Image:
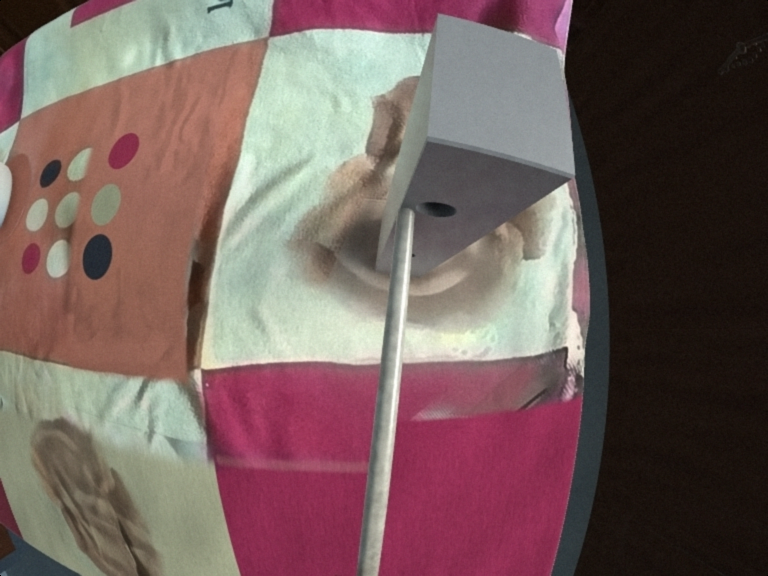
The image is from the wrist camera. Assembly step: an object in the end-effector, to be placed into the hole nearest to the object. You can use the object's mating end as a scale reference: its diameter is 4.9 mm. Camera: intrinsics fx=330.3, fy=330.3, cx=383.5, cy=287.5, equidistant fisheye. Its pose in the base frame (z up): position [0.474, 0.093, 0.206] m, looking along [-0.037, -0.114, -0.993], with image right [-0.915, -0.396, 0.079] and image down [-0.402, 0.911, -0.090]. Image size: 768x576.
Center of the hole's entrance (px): [436, 209]
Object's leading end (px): [406, 210]
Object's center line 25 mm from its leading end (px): [397, 305]

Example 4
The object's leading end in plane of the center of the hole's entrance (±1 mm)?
Yes
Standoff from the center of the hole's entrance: 0.2 mm
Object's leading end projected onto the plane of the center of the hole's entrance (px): [406, 209]
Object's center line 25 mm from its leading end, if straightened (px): [394, 304]
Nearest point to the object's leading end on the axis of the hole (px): [436, 210]

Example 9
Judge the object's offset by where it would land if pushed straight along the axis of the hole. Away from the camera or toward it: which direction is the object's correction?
Toward the camera.

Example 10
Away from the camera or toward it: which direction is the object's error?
Away from the camera.

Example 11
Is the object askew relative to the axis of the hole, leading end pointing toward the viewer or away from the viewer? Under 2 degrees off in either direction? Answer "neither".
neither

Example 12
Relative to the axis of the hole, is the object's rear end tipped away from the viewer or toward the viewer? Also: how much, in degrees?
1 degree away

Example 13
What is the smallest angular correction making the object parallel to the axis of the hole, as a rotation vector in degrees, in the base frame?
[1, 0, -2]

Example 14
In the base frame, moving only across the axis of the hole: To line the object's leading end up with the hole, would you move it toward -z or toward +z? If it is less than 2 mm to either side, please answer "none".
+z

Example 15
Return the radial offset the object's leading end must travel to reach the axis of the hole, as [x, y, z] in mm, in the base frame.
[-7.0, -2.0, 3.5]
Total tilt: 2 degrees
